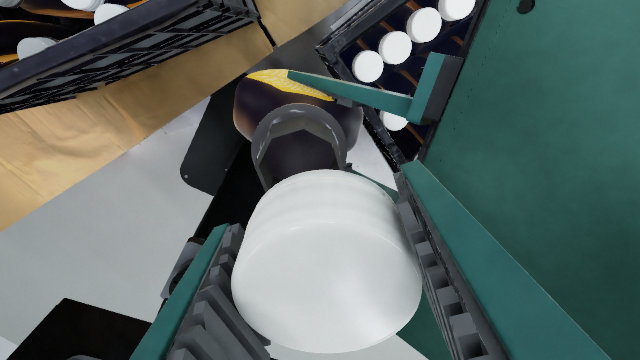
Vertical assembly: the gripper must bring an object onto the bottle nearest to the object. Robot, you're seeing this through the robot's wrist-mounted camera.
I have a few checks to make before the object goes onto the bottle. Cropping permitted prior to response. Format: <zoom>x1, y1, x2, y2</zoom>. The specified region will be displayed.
<zoom>210, 70, 480, 340</zoom>
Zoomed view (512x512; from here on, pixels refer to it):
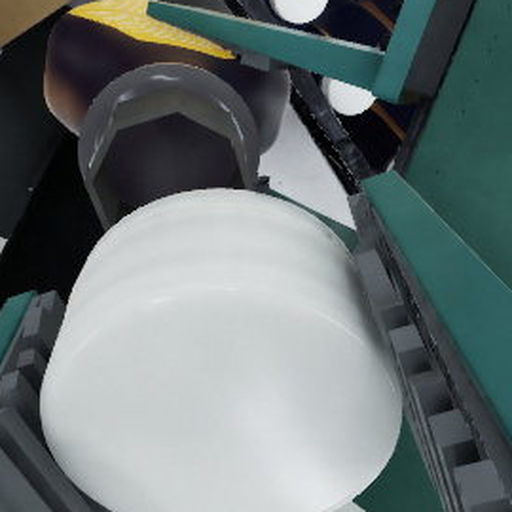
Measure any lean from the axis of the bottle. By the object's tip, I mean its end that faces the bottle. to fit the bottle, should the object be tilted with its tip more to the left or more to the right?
left
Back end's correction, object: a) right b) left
a
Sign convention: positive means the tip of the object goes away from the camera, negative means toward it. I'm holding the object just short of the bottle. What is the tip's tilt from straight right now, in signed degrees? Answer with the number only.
-3
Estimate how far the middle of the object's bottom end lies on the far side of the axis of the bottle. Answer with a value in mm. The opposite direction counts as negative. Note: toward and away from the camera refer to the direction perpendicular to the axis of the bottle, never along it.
3
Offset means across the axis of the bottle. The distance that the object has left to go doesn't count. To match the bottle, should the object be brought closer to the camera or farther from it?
Closer
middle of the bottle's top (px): (170, 188)
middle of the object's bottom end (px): (219, 313)
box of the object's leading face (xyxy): [78, 186, 362, 413]
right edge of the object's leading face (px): (363, 306)
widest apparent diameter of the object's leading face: 286 px
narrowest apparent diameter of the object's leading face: 226 px
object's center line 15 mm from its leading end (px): (220, 406)
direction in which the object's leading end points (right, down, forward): [0.02, -0.48, 0.88]
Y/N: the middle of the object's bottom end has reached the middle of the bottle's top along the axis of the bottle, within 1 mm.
no
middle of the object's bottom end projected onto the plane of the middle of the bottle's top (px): (201, 202)
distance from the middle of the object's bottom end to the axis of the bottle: 6 mm
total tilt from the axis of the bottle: 6 degrees
